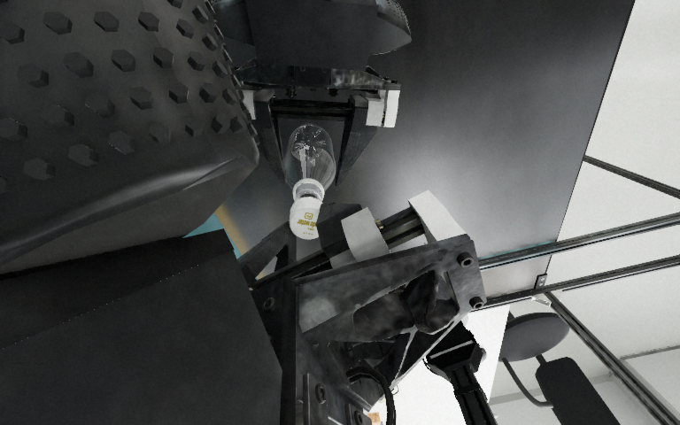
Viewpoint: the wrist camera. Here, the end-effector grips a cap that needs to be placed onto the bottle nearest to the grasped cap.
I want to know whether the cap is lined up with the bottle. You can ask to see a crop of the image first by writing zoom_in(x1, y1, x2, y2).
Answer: zoom_in(260, 150, 360, 250)
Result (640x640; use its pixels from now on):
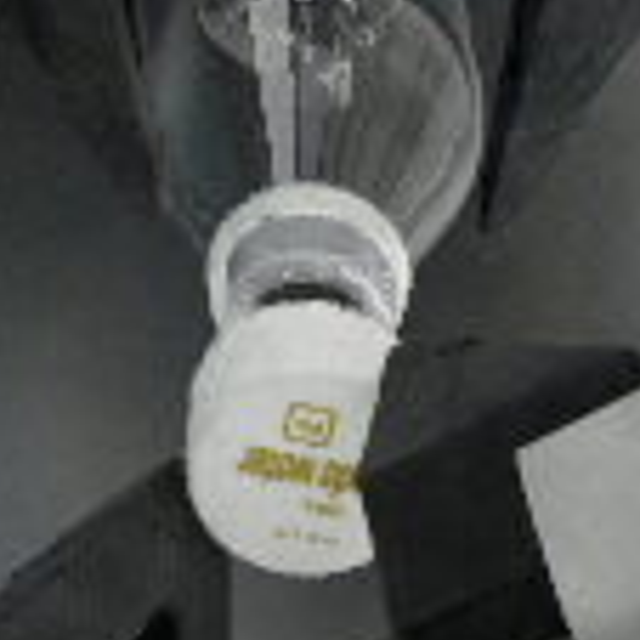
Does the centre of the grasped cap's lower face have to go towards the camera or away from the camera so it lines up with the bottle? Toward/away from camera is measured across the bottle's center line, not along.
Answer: Away
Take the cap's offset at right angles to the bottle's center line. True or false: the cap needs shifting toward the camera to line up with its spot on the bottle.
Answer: False
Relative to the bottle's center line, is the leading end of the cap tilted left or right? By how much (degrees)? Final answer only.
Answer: Left, 1.3°
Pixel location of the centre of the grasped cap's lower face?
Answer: [308, 405]
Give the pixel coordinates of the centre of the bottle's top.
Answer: [305, 346]
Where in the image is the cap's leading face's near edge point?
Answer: [313, 298]
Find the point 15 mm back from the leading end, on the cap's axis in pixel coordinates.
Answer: [309, 464]
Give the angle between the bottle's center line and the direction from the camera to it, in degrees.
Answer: 30.6°
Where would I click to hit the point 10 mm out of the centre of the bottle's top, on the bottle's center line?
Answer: [304, 382]
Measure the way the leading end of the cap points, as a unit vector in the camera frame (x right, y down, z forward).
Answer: [-0.12, -0.48, 0.87]
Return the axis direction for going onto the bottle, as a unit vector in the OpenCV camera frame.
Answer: [-0.09, -0.54, 0.84]
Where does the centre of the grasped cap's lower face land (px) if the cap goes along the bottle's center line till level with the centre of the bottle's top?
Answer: [312, 303]
